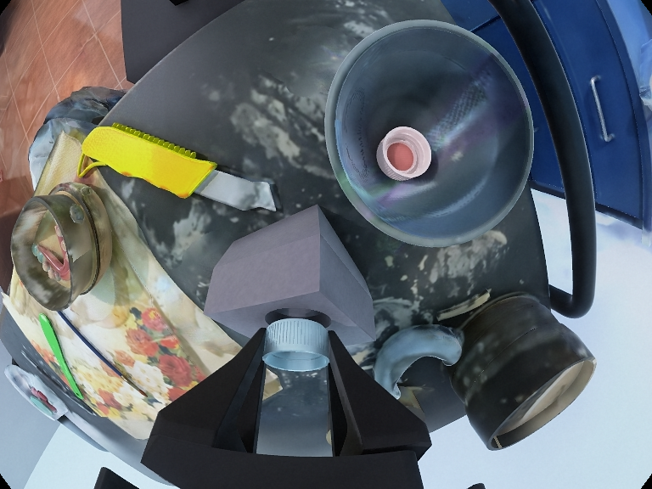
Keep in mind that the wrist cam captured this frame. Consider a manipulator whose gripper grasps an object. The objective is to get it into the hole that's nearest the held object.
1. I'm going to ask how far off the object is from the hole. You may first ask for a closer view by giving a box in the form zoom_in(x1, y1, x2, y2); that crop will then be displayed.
zoom_in(230, 260, 350, 380)
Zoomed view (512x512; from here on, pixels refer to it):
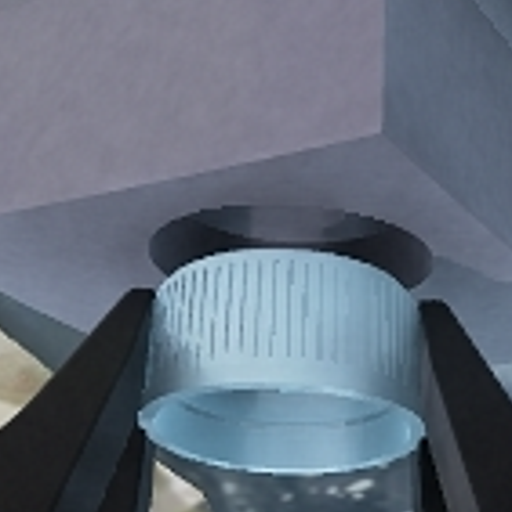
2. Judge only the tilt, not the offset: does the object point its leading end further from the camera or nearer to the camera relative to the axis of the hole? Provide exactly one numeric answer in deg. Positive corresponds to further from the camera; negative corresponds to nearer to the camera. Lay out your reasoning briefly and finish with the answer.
If it were straight, the object would be seen about 71° from end-on
It's seen about 65° from end-on
Its back end leans 71 - 65 = 6° nearer to the camera, so its leading end points further from the camera
Answer: +6
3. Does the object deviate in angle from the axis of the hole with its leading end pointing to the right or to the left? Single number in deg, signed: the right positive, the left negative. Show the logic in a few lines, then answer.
Leading end at (286, 304)
10 mm back along its center line: (283, 383)
If it were straight, that would be at (282, 386)
The difference has a component of 0.5 px to the right
At about 8.96 px/mm, that's 0.5 / 8.96 = 0.1 mm
Its back end leans asin(0.1 / 10) = 1° that way, so its leading end points to the left
Answer: -1
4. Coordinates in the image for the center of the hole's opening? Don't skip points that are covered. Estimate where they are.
(290, 262)
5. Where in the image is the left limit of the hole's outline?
(147, 253)
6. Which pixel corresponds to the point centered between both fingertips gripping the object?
(286, 333)
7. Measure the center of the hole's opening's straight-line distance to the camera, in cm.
14.0 cm
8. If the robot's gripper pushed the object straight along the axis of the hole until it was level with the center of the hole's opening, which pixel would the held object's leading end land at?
(288, 261)
